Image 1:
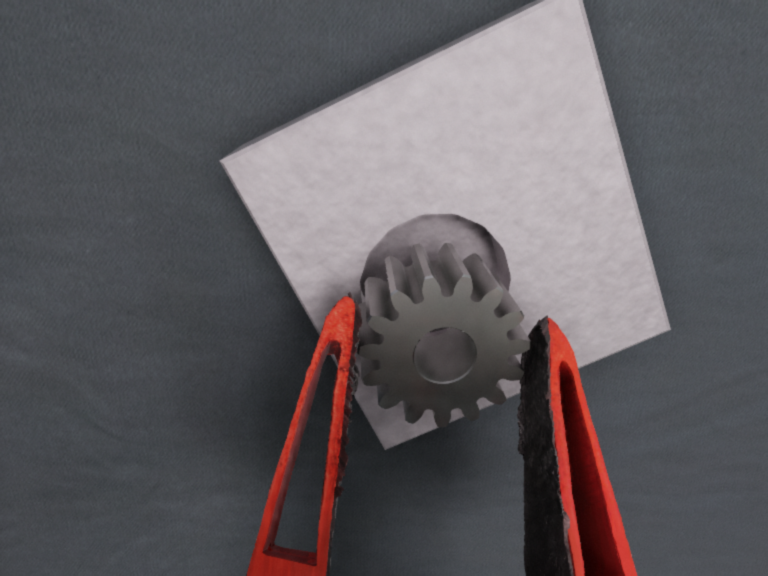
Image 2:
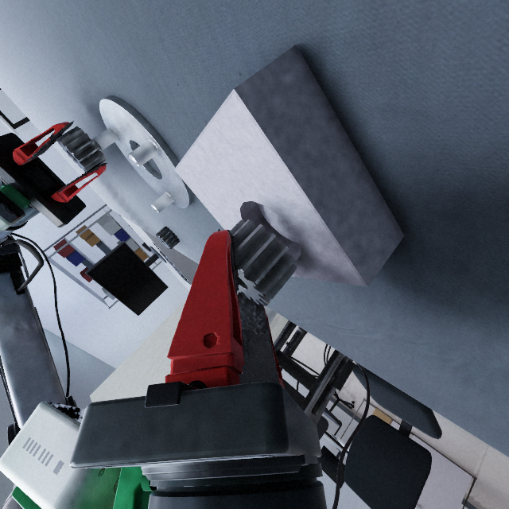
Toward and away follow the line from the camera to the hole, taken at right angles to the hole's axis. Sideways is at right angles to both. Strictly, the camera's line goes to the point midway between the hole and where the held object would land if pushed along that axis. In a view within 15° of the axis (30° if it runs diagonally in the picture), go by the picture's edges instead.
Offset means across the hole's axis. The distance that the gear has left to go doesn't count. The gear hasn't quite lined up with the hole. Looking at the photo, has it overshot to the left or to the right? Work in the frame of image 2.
It has overshot to the right.
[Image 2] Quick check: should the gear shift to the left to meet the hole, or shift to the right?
It should shift to the left.
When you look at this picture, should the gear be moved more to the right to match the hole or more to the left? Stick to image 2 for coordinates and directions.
left
